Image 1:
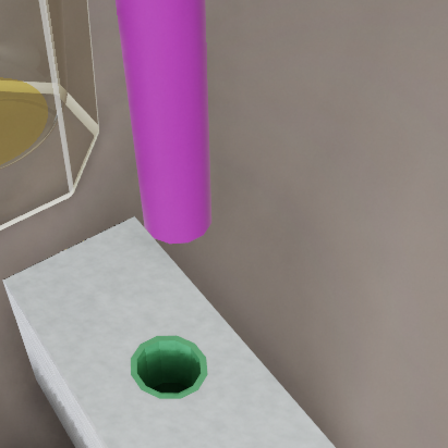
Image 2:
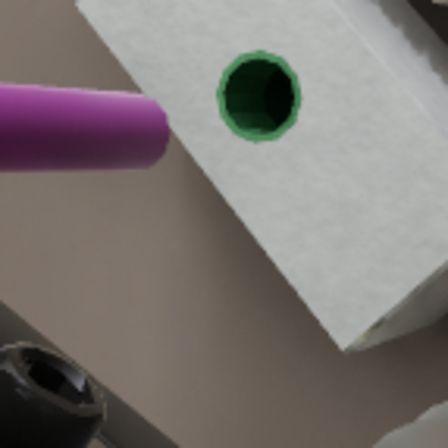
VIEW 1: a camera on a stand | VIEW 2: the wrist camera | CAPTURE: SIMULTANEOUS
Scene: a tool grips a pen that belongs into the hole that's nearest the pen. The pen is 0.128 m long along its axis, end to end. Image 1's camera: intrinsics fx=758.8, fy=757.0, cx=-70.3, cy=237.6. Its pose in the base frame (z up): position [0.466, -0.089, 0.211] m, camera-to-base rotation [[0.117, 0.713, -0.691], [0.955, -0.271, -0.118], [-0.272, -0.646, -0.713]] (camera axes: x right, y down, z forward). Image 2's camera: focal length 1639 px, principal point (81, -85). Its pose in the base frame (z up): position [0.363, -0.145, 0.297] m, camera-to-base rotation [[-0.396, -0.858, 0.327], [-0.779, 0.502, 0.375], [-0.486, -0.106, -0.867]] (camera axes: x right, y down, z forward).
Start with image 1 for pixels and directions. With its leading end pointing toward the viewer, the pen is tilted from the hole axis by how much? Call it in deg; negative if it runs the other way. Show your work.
If it were straight, the pen would be seen about 42° from end-on
It's seen about 41° from end-on
Its tail end leans 42 - 41 = 1° toward the viewer, so its leading end points away from the viewer
Final answer: -1
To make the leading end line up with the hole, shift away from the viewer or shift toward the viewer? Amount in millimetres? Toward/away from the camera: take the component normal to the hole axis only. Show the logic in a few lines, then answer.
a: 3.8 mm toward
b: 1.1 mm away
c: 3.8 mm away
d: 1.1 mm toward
Image 1: leading end at (177, 218), hole at (168, 366)
Image 2: leading end at (135, 132), hole at (258, 96)
Let g be the gap along the axis, d the offset away from image 1's camera, and s the offset to the right in image 1
s ≈ 2.7 mm
In image 1 it looks 19.0 mm out along the axis: 0.52 g + 0.85 d - 0.02 s = 19.0
In image 2 it looks 4.3 mm across the axis (down is positive): 0.97 d + 0.23 s = 4.3
Solving: g = 30.4 mm, d = 3.8 mm
Final answer: a
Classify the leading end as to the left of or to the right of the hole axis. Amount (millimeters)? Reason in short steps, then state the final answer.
Leading end at (177, 218), hole at (168, 366)
Gap along the axis ≈ 30.4 mm
Pushed straight in, it lands at (184, 345)
Its miss has a component of 18.1 px to the right
Scale that way ≈ 6.63 px/mm
Offset = 18.1 / 6.63 = 2.7 mm
Final answer: Right, 2.7 mm
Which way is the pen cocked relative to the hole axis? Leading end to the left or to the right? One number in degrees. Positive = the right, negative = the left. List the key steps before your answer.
Leading end at (177, 218)
30 mm back along its center line: (162, 28)
If it were straight, that would be at (165, 24)
The difference has a component of 4.0 px to the left
At about 10.31 px/mm, that's 4.0 / 10.31 = 0.4 mm
Its tail end leans asin(0.4 / 30) = 1° that way, so its leading end points to the right
Final answer: +1
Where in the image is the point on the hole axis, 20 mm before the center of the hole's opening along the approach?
(161, 290)
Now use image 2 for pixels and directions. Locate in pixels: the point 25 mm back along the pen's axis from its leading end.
(20, 128)
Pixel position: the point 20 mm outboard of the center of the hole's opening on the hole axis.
(191, 94)
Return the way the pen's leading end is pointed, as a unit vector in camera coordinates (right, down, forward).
[0.48, 0.13, 0.87]
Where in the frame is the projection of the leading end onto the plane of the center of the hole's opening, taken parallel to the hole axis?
(245, 130)
